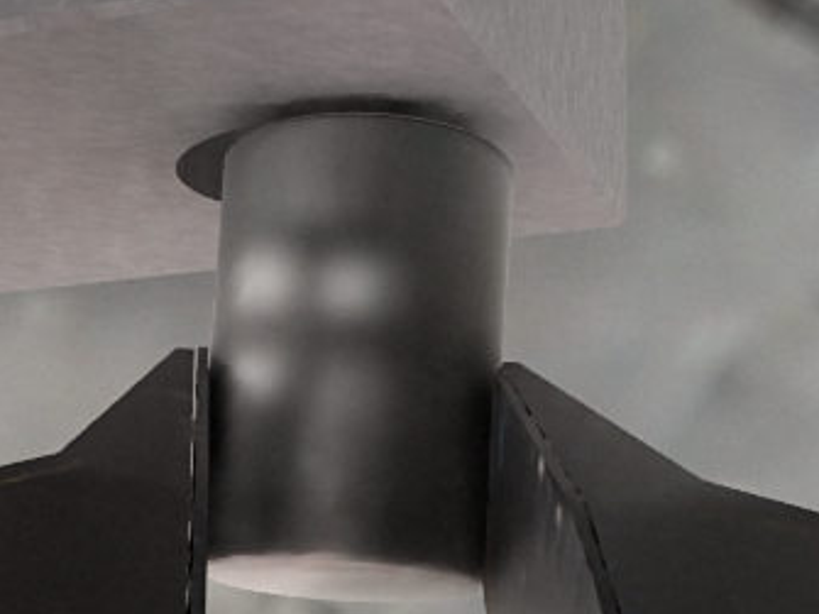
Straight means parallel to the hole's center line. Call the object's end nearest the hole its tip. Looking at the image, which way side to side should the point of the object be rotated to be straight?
Left
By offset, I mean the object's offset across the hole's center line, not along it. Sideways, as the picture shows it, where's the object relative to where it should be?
Too far right
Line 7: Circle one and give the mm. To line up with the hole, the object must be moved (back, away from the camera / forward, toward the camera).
Back, away from the camera, 5.6 mm
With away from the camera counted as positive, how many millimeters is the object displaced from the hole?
-5.6 mm
